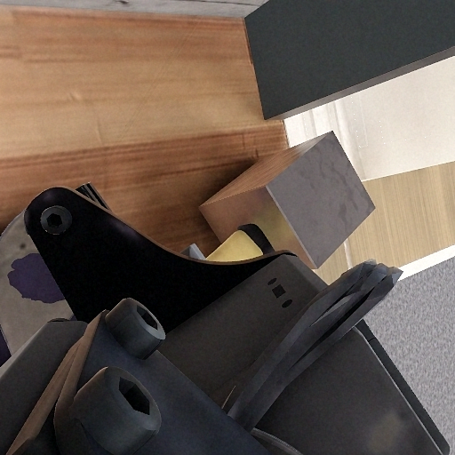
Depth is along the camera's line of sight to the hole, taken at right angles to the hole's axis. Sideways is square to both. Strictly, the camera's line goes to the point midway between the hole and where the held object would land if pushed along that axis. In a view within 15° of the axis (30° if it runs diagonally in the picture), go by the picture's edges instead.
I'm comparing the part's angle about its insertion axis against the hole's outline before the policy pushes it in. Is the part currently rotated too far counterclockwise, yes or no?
Yes.
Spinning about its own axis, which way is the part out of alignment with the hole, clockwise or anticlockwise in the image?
It's out anticlockwise.
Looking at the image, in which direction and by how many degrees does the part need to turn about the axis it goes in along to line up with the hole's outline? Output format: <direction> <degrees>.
clockwise 20
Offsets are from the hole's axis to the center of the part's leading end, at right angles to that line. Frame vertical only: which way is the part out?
Toward the top
